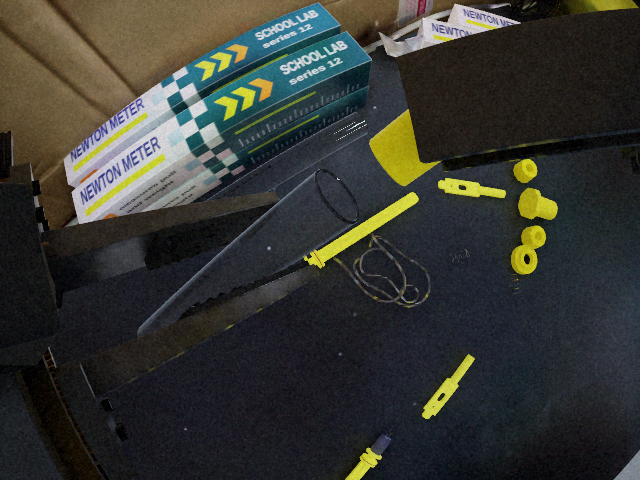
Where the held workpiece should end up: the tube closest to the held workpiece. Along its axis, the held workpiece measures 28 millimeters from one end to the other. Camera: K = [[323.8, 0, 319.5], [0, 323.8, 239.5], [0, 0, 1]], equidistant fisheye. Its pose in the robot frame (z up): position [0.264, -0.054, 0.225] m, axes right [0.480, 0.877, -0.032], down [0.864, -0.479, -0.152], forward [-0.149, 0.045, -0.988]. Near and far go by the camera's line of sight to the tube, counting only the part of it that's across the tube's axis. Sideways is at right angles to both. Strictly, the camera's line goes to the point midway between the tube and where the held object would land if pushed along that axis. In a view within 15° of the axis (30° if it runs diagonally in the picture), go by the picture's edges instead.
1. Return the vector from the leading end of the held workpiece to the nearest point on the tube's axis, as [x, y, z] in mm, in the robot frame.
[0.0, -1.6, 2.4]

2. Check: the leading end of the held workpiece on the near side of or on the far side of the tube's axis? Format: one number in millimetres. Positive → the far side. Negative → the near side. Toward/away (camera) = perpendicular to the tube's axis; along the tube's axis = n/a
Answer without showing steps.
2.8

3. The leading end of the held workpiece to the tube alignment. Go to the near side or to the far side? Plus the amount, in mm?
near side, 2.8 mm

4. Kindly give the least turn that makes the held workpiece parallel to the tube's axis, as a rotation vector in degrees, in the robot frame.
[-1, 1, -1]

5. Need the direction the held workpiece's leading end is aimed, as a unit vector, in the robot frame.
[0.03, -0.83, -0.56]

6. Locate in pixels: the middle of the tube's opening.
(338, 195)

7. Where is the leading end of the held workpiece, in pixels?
(387, 163)

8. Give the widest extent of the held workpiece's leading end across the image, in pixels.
58 px

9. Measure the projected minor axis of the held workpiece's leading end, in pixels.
13 px

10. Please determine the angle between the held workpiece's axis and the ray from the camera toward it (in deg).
77°

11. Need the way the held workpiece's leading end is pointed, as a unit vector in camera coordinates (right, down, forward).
[-0.70, 0.51, 0.51]

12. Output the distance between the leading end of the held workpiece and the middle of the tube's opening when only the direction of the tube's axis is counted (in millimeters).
16.4 mm

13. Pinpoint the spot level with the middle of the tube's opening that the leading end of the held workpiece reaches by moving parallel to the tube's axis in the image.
(343, 195)
